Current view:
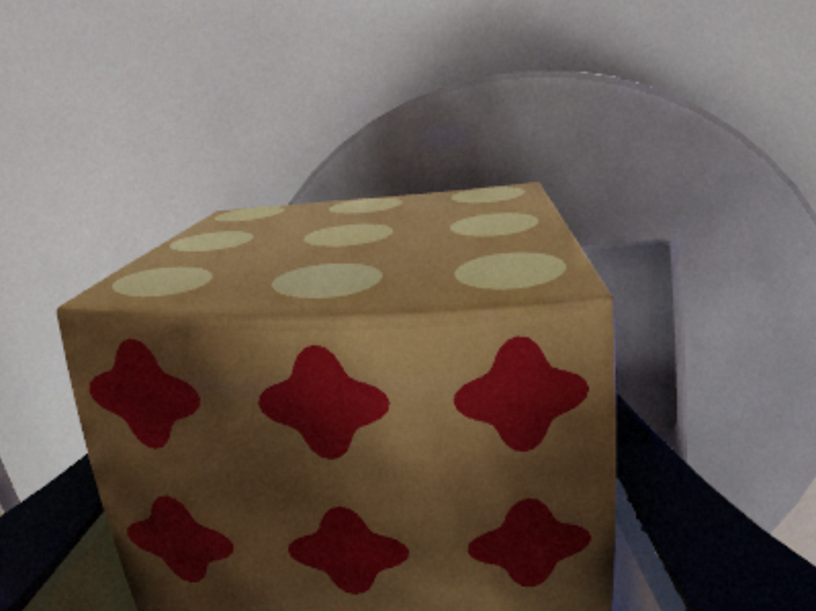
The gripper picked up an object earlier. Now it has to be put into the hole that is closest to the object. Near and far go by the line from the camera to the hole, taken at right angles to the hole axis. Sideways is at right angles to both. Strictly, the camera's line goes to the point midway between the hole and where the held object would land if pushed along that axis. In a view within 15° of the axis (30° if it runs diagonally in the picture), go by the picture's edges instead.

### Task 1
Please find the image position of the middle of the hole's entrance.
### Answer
x=538, y=388
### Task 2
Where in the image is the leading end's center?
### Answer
x=391, y=349
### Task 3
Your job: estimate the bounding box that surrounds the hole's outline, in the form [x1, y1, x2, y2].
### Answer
[379, 234, 688, 506]
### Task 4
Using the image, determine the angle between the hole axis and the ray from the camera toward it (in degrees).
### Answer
25 degrees
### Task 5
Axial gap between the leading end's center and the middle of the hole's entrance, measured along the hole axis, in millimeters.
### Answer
23.4 mm
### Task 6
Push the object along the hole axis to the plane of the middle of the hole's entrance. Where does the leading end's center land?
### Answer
x=424, y=309
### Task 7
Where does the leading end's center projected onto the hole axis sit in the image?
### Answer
x=524, y=441
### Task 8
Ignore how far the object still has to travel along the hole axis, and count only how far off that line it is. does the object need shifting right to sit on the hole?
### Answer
yes
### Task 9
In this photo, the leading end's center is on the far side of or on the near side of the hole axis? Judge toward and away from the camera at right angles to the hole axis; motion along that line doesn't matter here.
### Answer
Near side
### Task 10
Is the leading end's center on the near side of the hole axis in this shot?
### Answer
Yes
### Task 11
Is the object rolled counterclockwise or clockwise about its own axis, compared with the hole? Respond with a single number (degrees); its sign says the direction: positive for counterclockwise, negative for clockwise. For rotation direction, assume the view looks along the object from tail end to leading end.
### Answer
-1
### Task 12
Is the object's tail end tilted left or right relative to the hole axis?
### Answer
Right
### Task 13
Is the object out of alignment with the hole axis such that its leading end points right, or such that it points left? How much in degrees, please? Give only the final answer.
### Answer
Left, 12 degrees
